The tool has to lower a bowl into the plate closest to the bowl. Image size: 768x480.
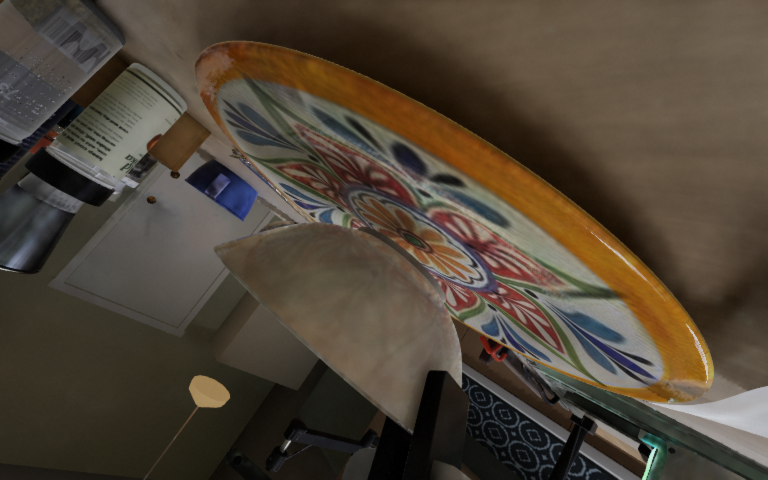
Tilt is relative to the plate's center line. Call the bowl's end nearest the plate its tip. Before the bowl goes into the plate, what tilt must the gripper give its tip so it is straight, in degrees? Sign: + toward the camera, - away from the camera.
+5°
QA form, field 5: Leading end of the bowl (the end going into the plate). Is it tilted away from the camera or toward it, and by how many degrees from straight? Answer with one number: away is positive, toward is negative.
5°
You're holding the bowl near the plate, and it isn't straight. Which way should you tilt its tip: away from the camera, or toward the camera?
toward
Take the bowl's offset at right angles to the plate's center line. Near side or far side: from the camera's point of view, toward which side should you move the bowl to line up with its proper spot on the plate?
Far side
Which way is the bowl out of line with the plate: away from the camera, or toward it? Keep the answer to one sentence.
It is out of line toward the camera.
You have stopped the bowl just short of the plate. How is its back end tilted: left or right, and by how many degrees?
Left, 6°
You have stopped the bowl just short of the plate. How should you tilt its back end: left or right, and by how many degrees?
Right, 6°
